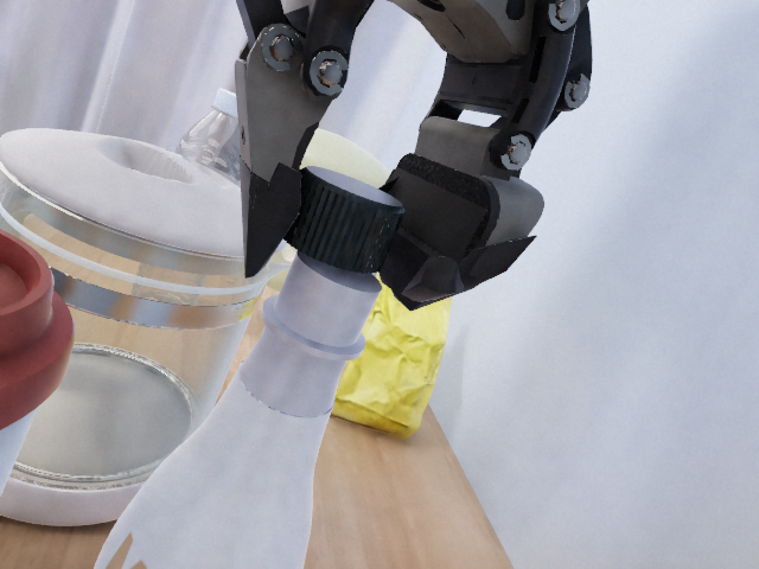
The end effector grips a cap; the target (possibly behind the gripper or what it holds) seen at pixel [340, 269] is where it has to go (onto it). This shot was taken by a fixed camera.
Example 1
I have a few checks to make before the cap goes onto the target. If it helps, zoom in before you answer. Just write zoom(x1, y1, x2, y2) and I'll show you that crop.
zoom(230, 130, 420, 320)
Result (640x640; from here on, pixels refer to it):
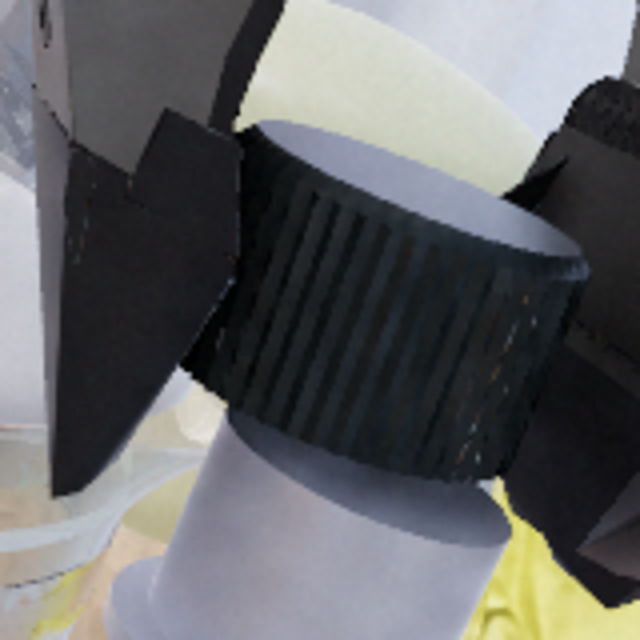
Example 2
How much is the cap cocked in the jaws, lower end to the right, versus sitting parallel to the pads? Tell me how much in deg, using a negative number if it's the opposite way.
0
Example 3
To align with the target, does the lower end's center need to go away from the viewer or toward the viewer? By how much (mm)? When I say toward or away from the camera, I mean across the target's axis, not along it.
Toward, 6 mm
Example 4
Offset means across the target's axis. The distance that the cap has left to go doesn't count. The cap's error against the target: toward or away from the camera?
Away
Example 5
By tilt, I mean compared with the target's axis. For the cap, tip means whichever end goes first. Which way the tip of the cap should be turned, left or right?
It should be turned to the left.
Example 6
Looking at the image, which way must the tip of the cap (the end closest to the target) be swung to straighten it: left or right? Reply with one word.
left
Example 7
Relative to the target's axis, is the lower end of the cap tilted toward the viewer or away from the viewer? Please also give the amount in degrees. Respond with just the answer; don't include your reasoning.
Away, 1°
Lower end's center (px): [341, 399]
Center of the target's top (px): [372, 468]
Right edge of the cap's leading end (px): [510, 466]
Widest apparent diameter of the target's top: 310 px
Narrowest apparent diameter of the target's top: 87 px
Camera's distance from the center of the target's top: 13.9 cm
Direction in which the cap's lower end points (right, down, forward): [-0.37, 0.88, 0.30]
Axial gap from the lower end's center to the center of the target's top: 3 mm
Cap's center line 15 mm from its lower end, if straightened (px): [412, 240]
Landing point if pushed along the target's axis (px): [328, 428]
